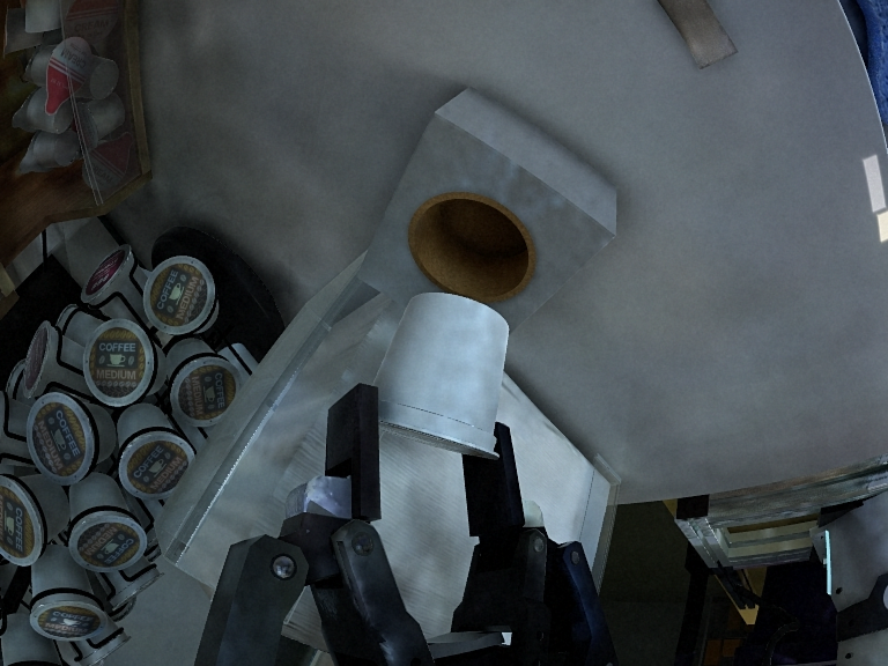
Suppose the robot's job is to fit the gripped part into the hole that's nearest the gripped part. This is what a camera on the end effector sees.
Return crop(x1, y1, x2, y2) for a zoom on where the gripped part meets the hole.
crop(290, 100, 640, 450)
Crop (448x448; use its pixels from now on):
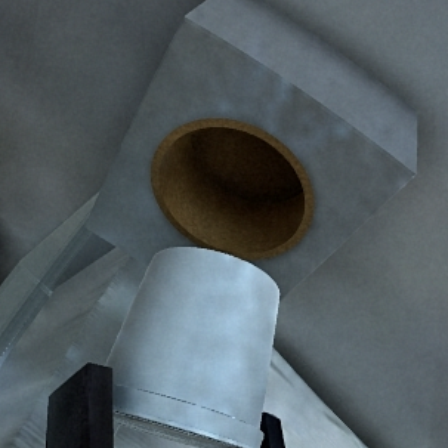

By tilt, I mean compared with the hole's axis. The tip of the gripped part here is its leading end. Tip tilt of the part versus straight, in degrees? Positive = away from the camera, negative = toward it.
-20°

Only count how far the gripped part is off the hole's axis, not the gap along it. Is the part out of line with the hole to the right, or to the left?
right

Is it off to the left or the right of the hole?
right

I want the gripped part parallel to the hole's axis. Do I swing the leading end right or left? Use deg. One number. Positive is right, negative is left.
9

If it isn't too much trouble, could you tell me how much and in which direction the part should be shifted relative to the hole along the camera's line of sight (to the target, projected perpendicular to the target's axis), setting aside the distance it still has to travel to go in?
13.9 mm toward the camera

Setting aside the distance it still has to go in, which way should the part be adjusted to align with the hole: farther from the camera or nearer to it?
Nearer
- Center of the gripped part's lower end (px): (215,277)
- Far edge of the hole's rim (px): (206,243)
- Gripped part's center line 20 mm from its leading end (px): (196,345)
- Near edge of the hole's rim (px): (257,136)
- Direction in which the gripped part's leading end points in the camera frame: [0.27, -0.91, 0.32]
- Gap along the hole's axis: 17.9 mm
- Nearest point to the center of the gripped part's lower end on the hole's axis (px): (208,233)
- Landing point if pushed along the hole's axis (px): (234,237)
